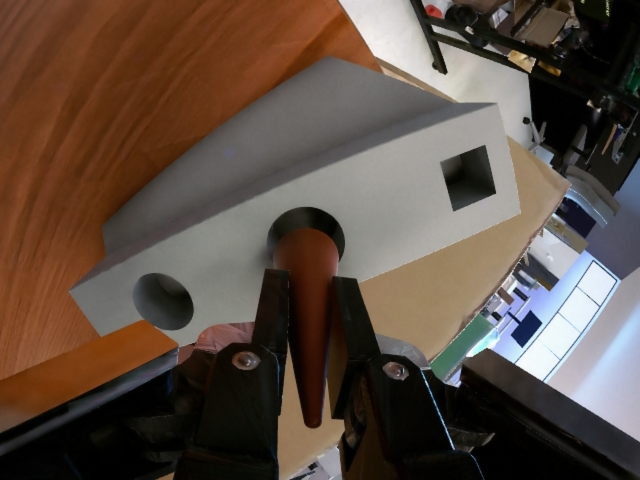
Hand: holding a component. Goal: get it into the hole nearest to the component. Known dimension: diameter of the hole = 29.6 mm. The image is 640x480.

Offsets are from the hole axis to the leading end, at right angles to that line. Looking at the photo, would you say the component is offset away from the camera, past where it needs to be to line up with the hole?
Yes

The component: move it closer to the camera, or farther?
Closer
